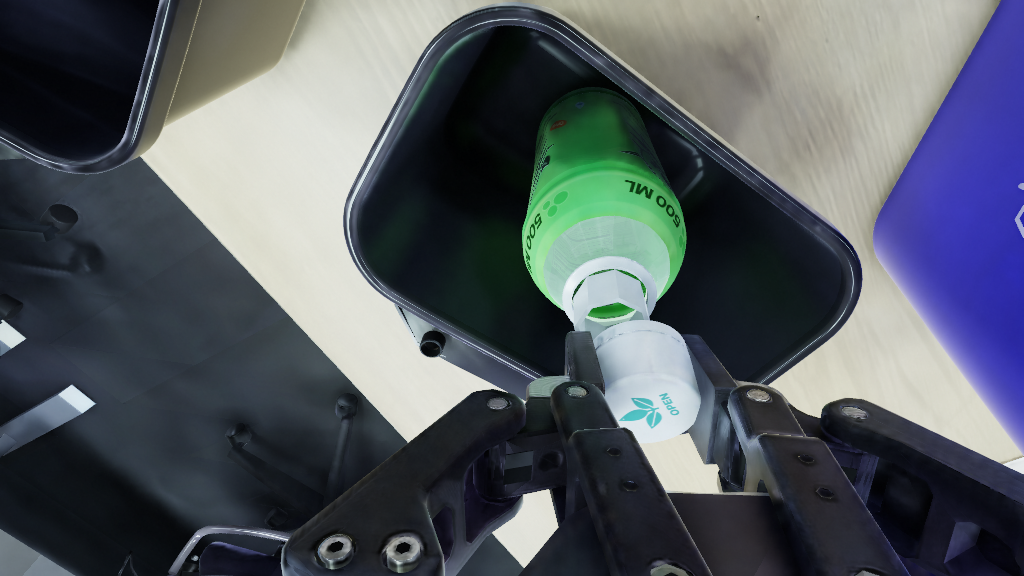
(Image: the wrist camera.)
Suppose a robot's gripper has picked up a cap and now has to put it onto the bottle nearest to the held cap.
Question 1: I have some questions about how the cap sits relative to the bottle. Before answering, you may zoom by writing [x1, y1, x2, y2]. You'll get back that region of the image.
[520, 270, 730, 480]
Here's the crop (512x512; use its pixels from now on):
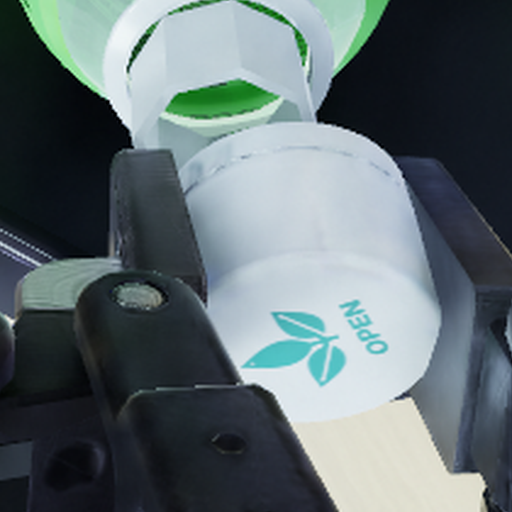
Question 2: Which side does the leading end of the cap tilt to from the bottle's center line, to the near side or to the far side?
Near side
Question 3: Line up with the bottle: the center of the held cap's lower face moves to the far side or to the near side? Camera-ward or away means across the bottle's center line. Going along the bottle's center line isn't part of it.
Near side
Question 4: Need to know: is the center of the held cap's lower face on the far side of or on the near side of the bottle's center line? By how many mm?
2.6 mm to the far side
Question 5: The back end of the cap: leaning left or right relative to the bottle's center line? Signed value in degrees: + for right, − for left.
+1.3
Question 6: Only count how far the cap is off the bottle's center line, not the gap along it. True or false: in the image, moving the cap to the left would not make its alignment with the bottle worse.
True
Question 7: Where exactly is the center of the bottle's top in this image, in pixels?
[227, 148]
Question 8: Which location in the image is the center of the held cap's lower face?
[281, 209]
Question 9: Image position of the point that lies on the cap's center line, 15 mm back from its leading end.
[299, 305]
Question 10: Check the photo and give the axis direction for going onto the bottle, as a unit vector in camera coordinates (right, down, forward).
[0.09, -0.53, 0.84]
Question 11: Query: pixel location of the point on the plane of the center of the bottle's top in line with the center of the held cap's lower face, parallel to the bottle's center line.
[272, 159]
